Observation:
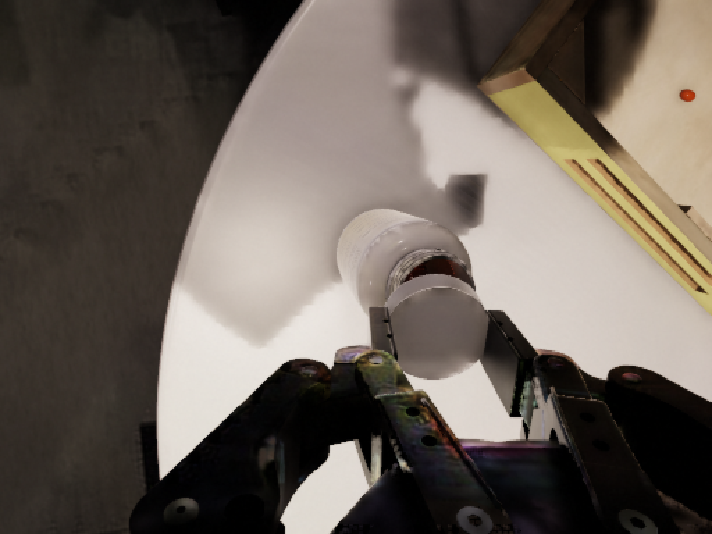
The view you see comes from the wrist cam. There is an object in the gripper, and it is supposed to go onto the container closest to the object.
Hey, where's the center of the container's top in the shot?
x=436, y=297
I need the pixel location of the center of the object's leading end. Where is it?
x=431, y=320
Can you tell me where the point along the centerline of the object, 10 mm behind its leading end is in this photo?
x=436, y=334
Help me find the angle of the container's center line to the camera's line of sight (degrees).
27 deg
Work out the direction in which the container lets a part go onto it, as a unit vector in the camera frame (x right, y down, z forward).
[-0.19, -0.22, 0.96]
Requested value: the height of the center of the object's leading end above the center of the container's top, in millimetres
10.3 mm
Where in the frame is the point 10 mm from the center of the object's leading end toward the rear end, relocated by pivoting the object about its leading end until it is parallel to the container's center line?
x=441, y=329
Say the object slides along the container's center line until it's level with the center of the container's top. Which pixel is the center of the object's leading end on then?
x=422, y=312
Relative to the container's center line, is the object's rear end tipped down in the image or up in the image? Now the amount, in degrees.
Down, 10 deg
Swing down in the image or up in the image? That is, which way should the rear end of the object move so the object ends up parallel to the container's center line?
Up
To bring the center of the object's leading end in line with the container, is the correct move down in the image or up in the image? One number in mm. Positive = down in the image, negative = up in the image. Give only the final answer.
-6.2
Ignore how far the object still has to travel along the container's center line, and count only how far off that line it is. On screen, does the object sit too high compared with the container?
No
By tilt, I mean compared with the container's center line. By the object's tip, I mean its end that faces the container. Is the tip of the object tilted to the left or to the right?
The tip is tilted to the right.
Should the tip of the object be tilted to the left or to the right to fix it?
The tip should be tilted to the left.
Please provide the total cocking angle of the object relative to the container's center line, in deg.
14 deg
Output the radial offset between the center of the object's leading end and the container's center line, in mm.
8.3 mm
